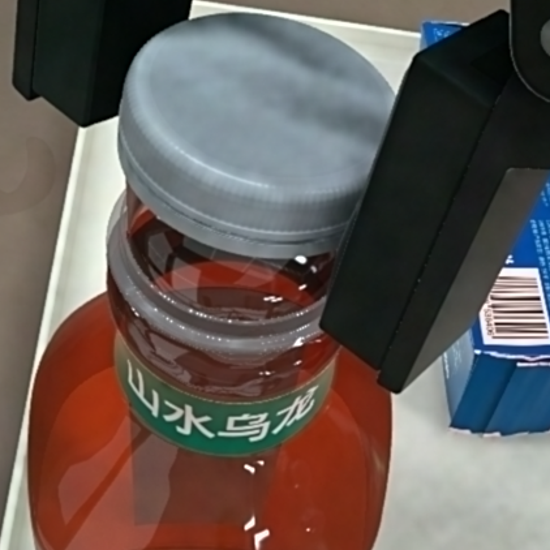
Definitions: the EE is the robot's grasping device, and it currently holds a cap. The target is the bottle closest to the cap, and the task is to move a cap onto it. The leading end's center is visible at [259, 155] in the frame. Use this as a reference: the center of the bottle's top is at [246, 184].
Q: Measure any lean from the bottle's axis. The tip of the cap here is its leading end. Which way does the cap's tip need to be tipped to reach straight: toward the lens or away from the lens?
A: Away from the lens, by 5°.
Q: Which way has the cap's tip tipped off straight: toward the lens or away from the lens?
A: Toward the lens, by 5°.
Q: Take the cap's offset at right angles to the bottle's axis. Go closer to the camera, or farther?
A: Closer.
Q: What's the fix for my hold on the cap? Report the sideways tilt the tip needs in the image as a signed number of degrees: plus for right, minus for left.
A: 3°
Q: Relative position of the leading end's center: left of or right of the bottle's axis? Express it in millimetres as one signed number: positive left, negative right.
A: -1
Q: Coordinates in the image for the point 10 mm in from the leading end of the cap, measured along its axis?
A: [270, 104]
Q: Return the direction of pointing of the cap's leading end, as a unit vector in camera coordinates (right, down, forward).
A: [-0.28, 0.61, 0.74]
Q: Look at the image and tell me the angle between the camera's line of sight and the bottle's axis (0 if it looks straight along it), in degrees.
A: 40°
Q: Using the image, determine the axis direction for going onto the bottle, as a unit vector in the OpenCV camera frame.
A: [-0.24, 0.54, 0.80]
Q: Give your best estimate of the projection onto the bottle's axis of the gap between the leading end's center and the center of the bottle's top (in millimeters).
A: 5 mm
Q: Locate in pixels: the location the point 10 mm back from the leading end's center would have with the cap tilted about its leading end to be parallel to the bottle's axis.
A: [266, 108]
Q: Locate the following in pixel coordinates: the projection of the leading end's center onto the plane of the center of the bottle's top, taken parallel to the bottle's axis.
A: [256, 177]
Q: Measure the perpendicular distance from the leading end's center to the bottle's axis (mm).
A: 2 mm
